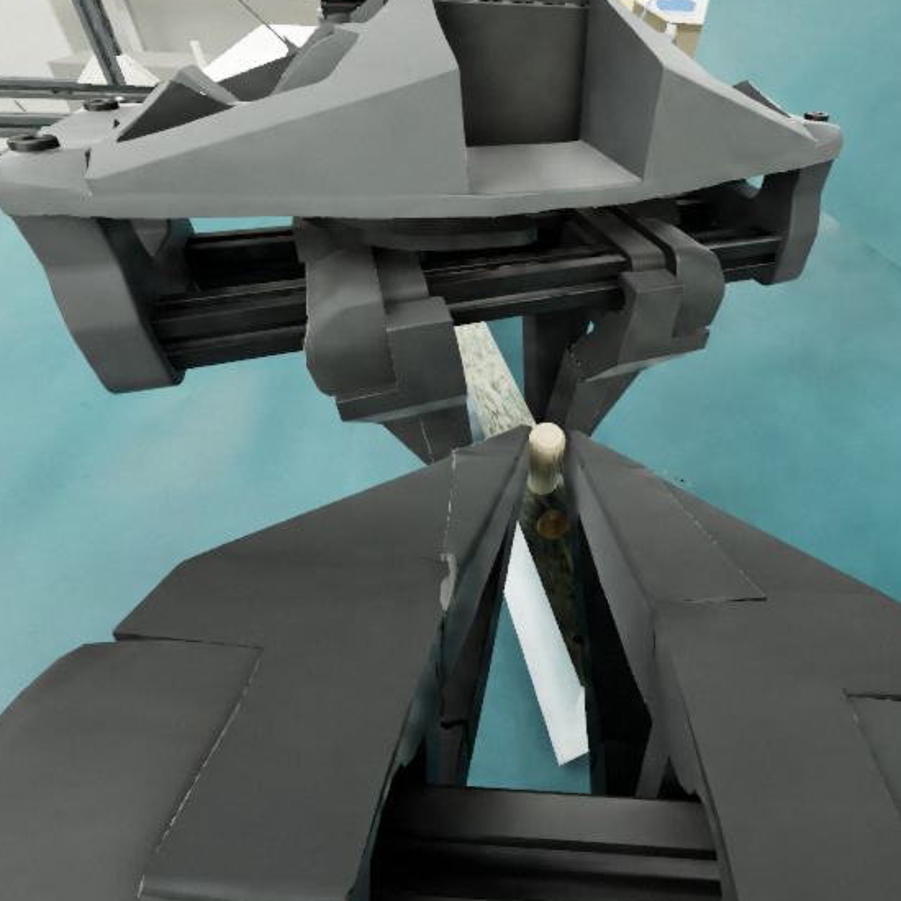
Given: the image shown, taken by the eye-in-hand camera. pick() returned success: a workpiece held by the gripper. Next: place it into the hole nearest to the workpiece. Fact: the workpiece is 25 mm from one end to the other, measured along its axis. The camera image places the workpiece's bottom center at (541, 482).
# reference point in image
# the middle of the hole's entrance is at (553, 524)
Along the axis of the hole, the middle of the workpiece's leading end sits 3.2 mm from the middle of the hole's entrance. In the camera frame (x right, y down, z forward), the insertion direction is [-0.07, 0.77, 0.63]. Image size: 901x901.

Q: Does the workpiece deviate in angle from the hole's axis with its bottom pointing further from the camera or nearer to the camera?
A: further
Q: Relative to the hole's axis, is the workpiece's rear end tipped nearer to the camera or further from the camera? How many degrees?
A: 14 degrees nearer
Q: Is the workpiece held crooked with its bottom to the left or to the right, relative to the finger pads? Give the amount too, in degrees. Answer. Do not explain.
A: 0 degrees
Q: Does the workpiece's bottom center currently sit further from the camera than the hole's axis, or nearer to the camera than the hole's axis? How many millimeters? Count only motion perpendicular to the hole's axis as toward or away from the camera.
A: 9.5 mm further
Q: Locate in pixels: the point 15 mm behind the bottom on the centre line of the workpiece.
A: (545, 455)
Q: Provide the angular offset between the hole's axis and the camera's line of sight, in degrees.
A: 34
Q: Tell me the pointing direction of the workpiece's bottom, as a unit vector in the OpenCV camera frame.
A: [-0.07, 0.60, 0.80]
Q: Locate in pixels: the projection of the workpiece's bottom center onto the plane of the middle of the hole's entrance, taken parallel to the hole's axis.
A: (541, 490)
